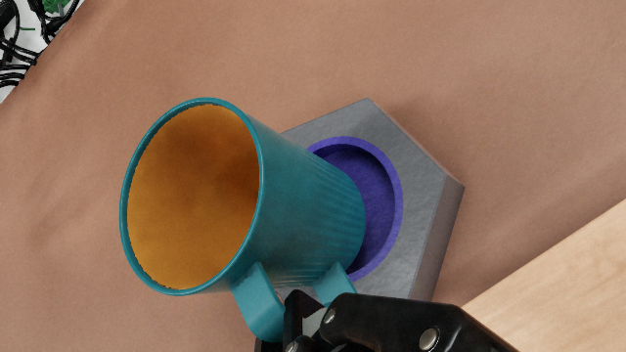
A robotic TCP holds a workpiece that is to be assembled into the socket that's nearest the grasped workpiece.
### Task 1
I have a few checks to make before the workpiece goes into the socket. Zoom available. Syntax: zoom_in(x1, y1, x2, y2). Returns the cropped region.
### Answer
zoom_in(130, 2, 480, 352)
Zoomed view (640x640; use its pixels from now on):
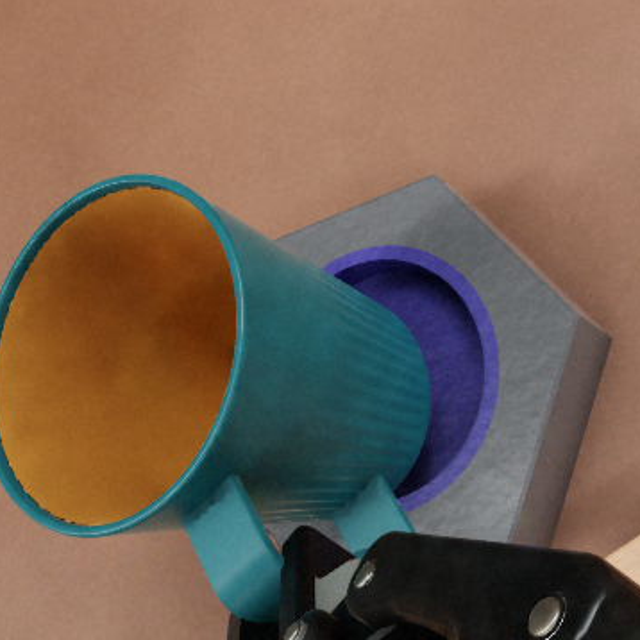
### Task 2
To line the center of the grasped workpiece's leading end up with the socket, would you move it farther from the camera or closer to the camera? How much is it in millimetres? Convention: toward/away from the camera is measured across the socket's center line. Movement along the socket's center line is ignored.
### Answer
closer, 10 mm
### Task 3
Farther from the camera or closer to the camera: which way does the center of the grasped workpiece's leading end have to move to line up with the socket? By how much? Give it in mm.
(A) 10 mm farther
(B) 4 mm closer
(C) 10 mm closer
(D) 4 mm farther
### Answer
C
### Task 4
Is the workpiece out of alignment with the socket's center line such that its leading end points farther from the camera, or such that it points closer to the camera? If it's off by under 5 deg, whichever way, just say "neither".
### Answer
neither
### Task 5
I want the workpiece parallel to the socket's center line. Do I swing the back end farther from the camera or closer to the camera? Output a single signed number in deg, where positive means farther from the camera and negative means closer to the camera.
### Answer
0.3
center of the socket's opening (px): (369, 378)
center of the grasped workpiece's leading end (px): (333, 406)
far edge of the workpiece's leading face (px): (250, 381)
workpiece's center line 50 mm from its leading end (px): (232, 381)
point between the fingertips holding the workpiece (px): (305, 592)
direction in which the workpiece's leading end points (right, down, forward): [0.53, 0.21, 0.82]
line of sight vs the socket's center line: 31.7 deg
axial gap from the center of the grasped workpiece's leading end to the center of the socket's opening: 0 mm
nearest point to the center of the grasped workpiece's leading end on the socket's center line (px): (369, 377)
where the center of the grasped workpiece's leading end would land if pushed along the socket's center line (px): (333, 406)
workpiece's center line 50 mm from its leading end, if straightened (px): (231, 380)
